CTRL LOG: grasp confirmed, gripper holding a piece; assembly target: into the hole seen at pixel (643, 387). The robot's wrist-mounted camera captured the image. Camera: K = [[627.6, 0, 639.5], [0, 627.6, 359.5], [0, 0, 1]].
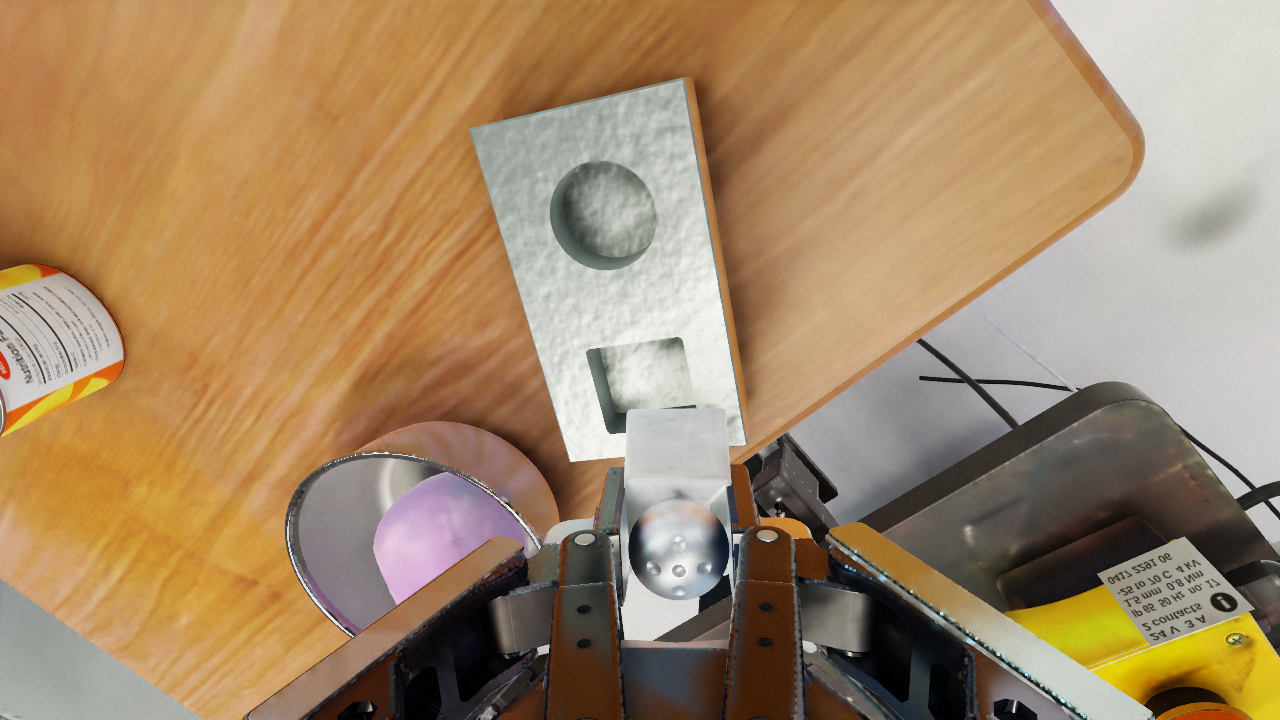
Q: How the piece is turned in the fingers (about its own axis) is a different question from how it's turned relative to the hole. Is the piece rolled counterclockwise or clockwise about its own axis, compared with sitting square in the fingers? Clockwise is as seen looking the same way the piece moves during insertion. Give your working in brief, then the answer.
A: Across its leading end, its midline runs from (628, 455) to (725, 454)
Square in the fingers, that would run from (628, 456) to (725, 453)
So it's rolled about 2° clockwise
Answer: Clockwise
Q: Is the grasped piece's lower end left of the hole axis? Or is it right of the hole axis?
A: Right
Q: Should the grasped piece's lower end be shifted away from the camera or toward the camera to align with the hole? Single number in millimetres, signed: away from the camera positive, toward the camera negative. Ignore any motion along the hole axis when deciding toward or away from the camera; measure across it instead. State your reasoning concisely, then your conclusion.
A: Leading end at (676, 454), hole at (643, 387)
Gap along the axis ≈ 11.1 mm
Pushed straight in, it lands at (680, 438)
Its miss has a component of 39.4 px away from the camera
Scale that way ≈ 2.32 px/mm
Offset = 39.4 / 2.32 = 17.0 mm
Answer: -17.0
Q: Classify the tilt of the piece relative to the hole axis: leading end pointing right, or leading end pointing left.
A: Left
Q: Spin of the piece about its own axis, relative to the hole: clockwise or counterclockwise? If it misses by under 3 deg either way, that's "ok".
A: Clockwise
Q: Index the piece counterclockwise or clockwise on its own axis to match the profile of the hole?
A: Counterclockwise
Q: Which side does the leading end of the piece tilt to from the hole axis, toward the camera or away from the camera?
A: Away
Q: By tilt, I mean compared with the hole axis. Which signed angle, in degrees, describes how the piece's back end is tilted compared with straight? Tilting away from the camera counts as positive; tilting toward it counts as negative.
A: -14°
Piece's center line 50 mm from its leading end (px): (677, 517)
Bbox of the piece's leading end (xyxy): [626, 407, 725, 500]
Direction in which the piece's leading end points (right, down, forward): [0.05, -0.21, 0.98]
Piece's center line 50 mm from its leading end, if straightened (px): (657, 549)
